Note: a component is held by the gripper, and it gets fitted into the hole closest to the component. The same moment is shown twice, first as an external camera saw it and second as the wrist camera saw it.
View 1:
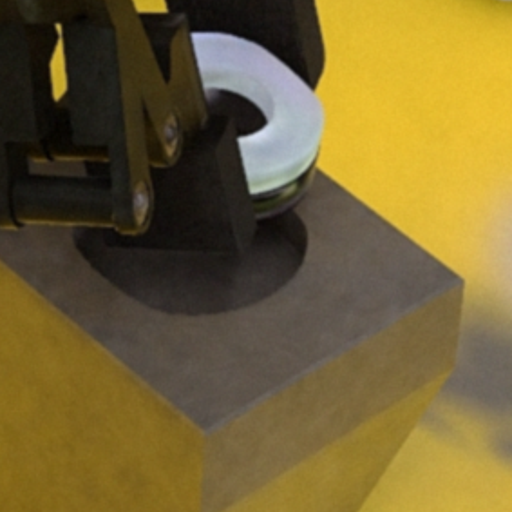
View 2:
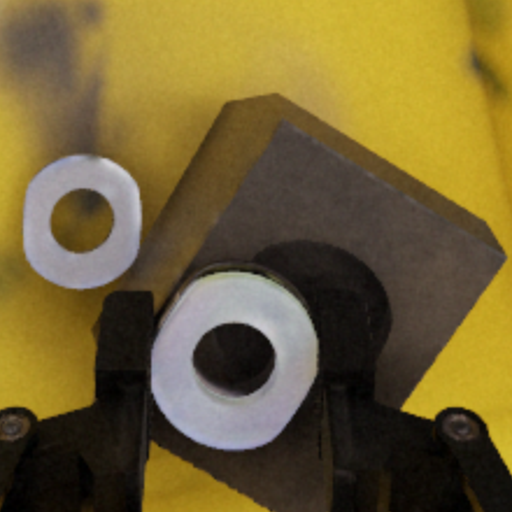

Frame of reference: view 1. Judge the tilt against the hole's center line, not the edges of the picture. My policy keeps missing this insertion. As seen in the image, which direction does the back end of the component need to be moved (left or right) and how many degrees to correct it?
Left, 7 degrees

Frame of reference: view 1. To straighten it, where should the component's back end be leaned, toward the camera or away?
It should be leaned away from the camera.

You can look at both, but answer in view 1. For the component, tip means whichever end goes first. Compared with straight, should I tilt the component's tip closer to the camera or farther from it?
Closer to the camera.

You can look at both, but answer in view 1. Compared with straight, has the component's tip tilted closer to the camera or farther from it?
Farther from the camera.

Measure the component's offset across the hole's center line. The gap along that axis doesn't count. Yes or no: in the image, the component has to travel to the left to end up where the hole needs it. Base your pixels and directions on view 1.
Yes

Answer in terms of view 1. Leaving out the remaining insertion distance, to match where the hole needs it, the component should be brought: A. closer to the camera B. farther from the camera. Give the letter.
A

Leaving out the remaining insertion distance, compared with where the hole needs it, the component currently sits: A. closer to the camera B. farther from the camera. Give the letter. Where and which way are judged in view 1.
B
